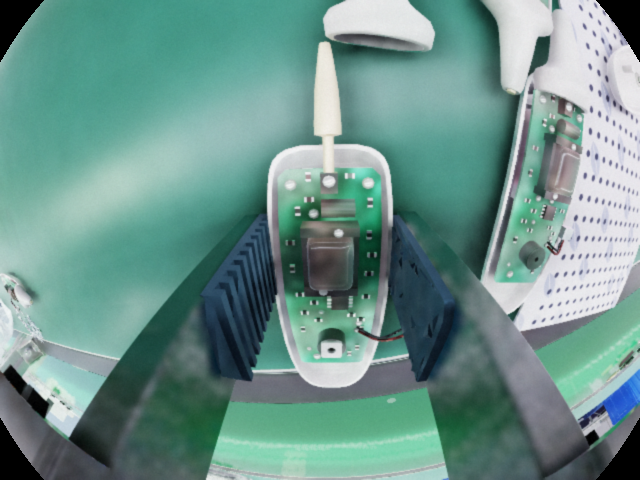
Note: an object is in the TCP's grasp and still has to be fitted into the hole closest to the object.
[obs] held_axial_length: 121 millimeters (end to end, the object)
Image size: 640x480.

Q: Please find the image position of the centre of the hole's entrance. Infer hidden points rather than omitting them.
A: (379, 41)

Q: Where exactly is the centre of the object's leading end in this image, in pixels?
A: (324, 43)

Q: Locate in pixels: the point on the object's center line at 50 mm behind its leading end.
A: (330, 232)

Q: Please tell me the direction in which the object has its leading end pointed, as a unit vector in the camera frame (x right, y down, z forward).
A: [-0.03, -0.93, -0.36]

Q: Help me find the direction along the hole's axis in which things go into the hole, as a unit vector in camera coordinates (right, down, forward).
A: [0.05, -0.89, -0.46]

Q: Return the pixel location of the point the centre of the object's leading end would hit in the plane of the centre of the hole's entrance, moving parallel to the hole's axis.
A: (324, 40)

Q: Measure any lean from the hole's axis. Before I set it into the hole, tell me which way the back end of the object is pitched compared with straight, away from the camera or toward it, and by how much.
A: Toward the camera by 5.4°

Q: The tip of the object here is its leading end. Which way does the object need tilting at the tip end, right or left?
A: Right

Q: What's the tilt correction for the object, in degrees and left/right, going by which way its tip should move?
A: 5.3° right

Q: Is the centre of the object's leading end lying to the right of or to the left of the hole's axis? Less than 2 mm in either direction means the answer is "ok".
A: left

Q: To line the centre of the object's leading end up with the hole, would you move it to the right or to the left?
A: right

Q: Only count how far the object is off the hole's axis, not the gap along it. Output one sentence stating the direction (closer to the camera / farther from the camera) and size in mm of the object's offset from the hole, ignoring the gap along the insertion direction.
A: The object is 2.5 mm farther from the camera.

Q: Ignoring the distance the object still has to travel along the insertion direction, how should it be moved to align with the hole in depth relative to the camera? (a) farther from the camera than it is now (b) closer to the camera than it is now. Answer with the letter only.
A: b
